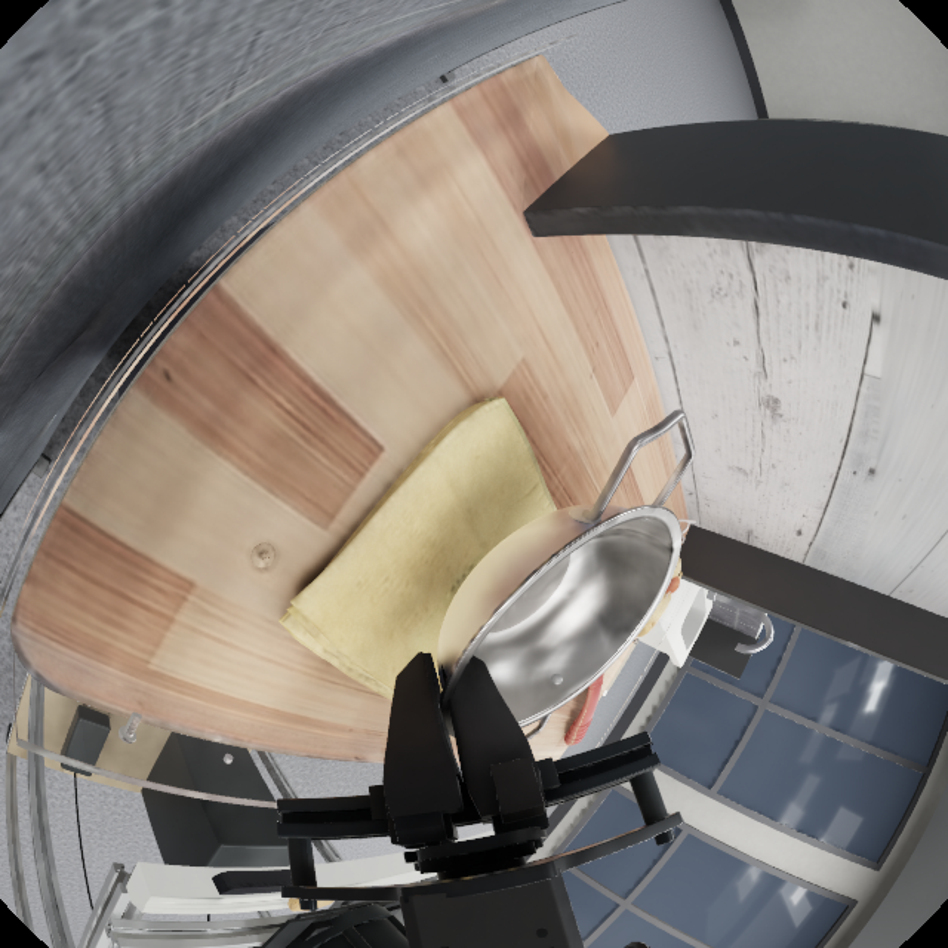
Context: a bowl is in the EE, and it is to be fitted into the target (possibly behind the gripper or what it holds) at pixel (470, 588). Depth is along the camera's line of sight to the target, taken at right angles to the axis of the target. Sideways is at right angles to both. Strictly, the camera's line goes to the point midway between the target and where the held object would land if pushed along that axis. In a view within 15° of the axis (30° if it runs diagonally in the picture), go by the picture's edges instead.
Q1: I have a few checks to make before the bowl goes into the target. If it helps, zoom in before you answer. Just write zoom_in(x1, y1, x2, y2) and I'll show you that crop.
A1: zoom_in(130, 230, 650, 750)
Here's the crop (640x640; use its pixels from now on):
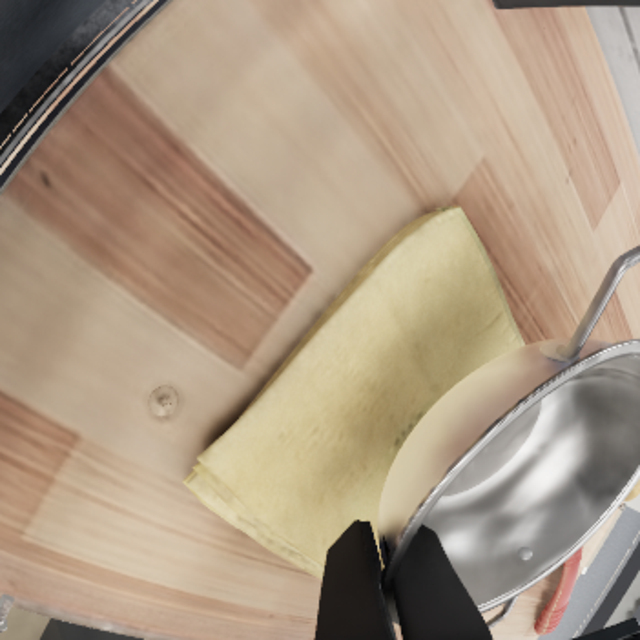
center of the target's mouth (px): (419, 441)
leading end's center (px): (479, 436)
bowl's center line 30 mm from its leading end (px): (549, 507)
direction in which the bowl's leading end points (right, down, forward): [-0.53, -0.47, 0.71]
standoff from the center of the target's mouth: 17.4 mm
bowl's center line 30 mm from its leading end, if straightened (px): (567, 483)
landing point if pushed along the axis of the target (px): (436, 412)
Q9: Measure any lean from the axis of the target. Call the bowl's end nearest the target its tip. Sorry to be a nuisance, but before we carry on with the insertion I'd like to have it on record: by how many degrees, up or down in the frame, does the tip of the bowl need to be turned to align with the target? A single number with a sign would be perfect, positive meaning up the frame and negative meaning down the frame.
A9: -15°
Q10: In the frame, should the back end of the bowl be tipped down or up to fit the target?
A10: up
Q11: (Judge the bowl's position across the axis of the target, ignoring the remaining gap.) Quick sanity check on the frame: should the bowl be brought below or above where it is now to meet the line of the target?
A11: Below
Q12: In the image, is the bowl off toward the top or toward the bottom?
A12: Top
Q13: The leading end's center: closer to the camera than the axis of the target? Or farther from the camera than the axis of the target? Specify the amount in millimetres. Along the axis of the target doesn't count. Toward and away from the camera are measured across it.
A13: farther, 0.3 mm
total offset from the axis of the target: 10.2 mm
